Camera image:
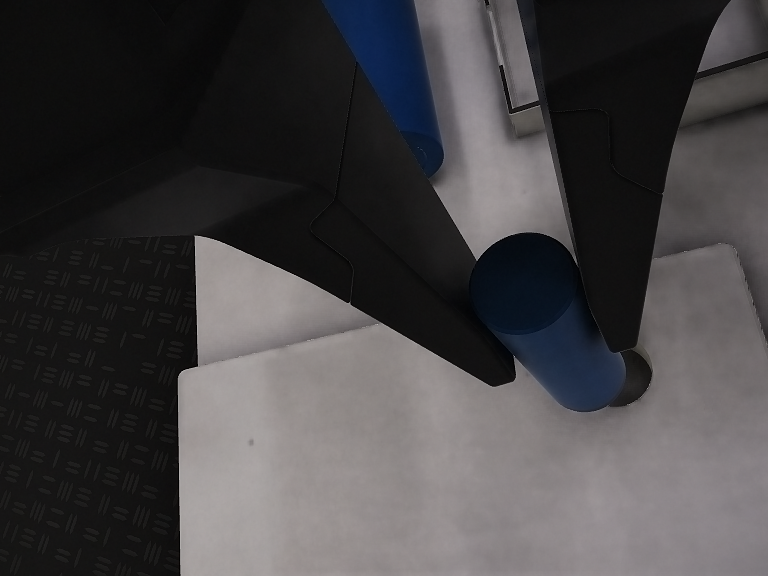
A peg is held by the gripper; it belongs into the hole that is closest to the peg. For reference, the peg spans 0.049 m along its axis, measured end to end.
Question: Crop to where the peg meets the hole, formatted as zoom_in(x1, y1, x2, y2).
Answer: zoom_in(440, 270, 680, 510)
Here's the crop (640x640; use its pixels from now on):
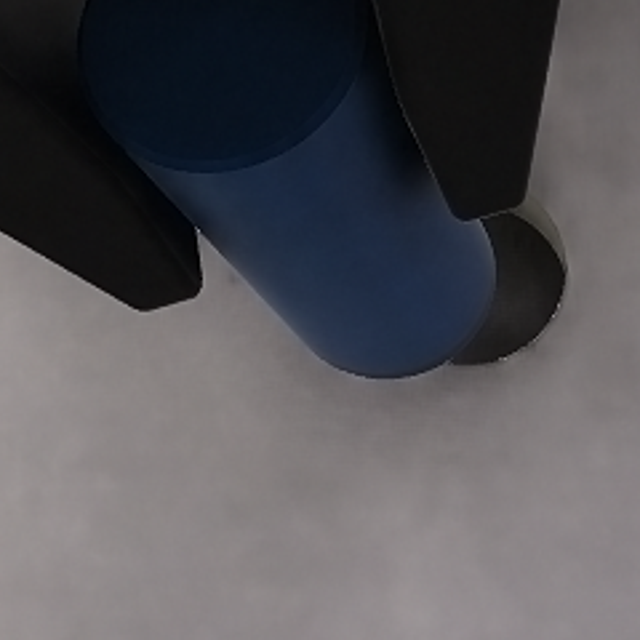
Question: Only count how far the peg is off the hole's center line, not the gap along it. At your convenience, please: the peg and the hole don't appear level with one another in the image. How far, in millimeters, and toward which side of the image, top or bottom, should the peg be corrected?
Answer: Toward the top, 4 mm
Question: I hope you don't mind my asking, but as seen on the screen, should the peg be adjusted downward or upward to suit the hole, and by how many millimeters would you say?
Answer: Upward, 4 mm
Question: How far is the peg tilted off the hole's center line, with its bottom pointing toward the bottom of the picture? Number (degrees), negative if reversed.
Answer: 6
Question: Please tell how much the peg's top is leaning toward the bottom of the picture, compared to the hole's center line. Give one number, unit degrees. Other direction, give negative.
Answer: -6
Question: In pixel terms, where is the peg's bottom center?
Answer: x=386, y=276
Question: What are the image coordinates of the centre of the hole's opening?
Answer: x=459, y=265
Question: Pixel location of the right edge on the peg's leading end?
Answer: x=496, y=266
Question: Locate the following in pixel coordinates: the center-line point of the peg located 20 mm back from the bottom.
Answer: x=329, y=194
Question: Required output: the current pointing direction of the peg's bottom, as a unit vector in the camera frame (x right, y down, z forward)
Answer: [0.43, 0.37, 0.82]
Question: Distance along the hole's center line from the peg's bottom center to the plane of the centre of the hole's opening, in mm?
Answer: Can't tell exactly from nearly end-on: about 12 to 30 mm. A look from the side would help.
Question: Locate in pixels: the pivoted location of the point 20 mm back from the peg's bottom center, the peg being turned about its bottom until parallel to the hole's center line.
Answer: x=354, y=221
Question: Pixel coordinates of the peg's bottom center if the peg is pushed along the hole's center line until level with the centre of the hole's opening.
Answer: x=411, y=320
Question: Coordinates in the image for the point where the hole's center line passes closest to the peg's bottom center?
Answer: x=440, y=214
